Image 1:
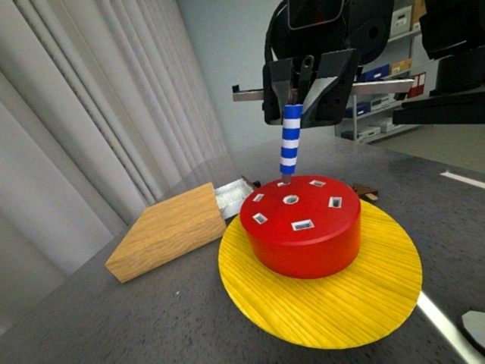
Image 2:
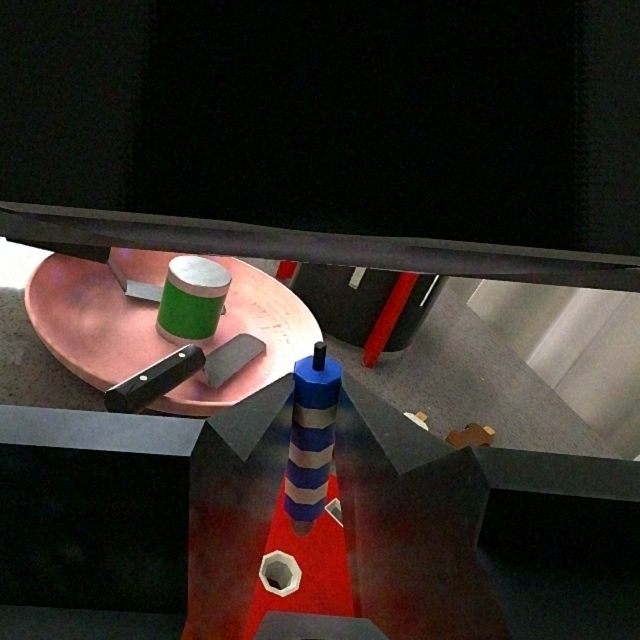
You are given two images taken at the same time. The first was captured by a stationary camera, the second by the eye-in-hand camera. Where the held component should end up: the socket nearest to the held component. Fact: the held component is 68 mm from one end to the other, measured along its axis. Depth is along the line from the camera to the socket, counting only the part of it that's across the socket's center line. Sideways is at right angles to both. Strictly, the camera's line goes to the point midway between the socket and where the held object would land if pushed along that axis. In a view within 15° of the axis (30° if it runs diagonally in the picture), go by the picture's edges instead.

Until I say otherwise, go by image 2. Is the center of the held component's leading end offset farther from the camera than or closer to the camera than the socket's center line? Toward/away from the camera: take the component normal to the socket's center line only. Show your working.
Image 2: bottom at (301, 529), socket at (280, 572)
Image 1: bottom at (285, 182), socket at (290, 199)
Let g be the gap along the axis, d the offset away from image 2's camera, and s the offset to the right in image 2
s ≈ -0.9 mm
In image 2 it looks 13.3 mm out along the axis: 0.56 g + 0.83 d = 13.3
In image 1 it looks 15.3 mm out along the axis: 0.84 g - 0.44 d + 0.33 s = 15.3
Solving: g = 19.9 mm, d = 2.6 mm
Answer: farther
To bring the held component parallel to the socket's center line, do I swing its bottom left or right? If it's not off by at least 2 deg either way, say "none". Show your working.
Bottom at (301, 529)
50 mm back along its center line: (314, 403)
If it were straight, that would be at (366, 414)
The difference has a component of 49.9 px left
At about 3.9 px/mm, that's 49.9 / 3.9 = 12.8 mm
Its upper end leans asin(12.8 / 50) = 15° that way, so its bottom points right
Answer: left
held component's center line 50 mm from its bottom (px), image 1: (292, 122)
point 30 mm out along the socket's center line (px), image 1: (284, 170)
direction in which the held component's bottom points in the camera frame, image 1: [0.06, 0.86, 0.50]
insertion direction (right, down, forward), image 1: [0.31, 0.88, 0.37]
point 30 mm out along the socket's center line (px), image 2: (312, 516)
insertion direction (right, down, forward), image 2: [-0.35, 0.81, 0.47]
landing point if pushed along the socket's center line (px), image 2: (281, 564)
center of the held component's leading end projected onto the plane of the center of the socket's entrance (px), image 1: (290, 200)
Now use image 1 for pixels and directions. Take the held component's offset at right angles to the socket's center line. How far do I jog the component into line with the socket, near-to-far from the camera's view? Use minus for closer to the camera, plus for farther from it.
+2.6 mm
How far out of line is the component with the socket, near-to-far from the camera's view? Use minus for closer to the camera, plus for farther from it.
-2.6 mm
